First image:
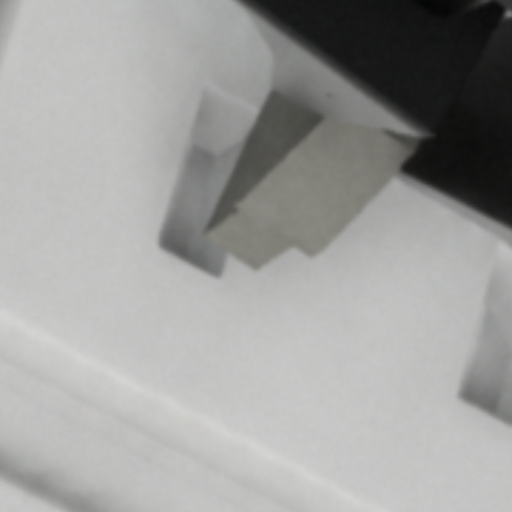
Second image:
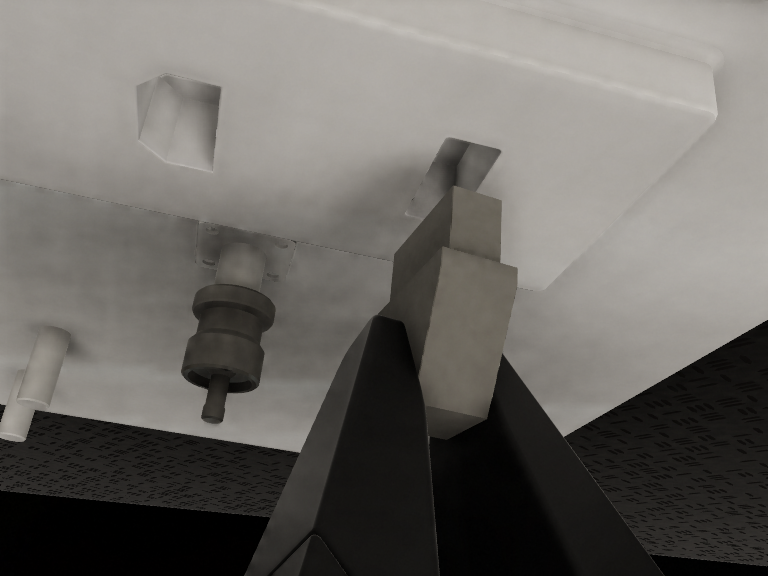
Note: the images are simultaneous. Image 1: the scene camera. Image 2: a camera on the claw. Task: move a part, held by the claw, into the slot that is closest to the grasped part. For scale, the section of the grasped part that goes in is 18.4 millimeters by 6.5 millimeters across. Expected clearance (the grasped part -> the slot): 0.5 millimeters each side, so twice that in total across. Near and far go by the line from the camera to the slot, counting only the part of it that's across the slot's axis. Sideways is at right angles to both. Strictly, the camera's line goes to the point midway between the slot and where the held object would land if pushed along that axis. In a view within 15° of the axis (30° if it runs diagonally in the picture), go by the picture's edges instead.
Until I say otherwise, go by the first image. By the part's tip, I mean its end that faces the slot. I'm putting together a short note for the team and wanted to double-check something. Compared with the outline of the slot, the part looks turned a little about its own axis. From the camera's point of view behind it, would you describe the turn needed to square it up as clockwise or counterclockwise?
Counterclockwise
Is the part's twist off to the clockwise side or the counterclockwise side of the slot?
clockwise
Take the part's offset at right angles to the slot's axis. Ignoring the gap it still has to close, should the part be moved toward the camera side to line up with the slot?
No
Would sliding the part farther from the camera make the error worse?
No
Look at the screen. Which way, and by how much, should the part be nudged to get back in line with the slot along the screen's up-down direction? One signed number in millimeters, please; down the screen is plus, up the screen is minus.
-2.8 mm
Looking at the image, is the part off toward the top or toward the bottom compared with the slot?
It's off toward the bottom of the image.
